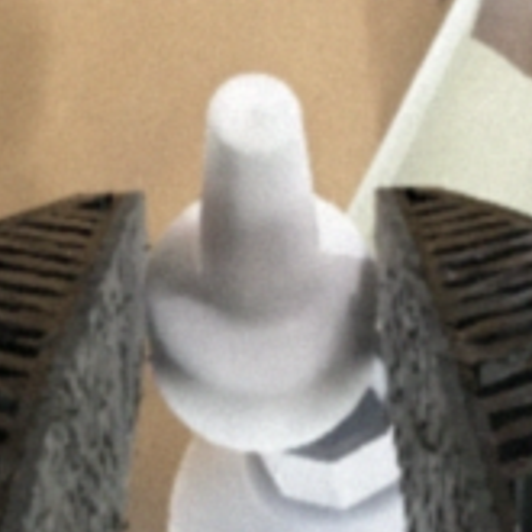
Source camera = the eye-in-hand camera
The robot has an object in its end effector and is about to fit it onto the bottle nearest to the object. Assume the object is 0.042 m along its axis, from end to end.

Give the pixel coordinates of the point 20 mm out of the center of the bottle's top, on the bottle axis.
(299, 281)

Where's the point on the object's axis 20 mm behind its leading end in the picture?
(259, 251)

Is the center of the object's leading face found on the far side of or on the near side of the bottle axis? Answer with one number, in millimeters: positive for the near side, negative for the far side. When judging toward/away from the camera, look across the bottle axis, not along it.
-3

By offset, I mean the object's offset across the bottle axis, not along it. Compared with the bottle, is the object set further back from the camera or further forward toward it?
Further back

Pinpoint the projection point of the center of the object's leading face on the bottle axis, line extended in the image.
(318, 363)

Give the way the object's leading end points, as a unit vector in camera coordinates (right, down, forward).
[-0.07, 0.45, 0.89]

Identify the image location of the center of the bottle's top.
(323, 386)

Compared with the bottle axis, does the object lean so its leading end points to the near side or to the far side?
Far side

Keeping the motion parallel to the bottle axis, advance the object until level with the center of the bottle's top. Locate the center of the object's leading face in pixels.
(270, 372)

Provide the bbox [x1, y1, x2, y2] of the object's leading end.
[151, 248, 376, 456]

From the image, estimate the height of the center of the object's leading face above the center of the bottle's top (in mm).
5
